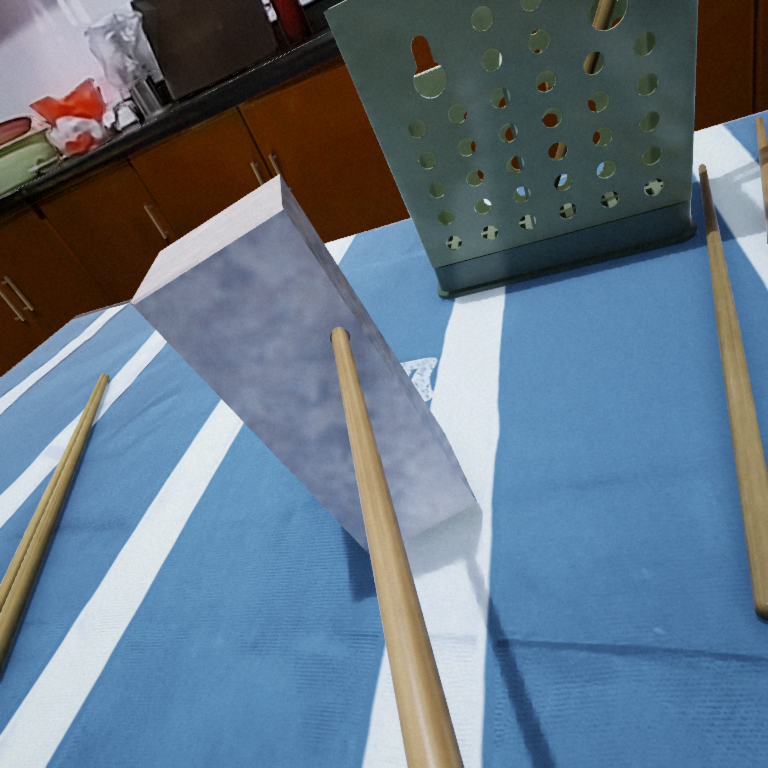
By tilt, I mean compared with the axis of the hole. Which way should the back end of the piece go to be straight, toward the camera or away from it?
Toward the camera, by 3°.

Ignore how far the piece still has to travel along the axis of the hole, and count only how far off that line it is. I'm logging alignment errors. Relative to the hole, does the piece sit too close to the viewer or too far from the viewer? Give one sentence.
It sits too close to the viewer.
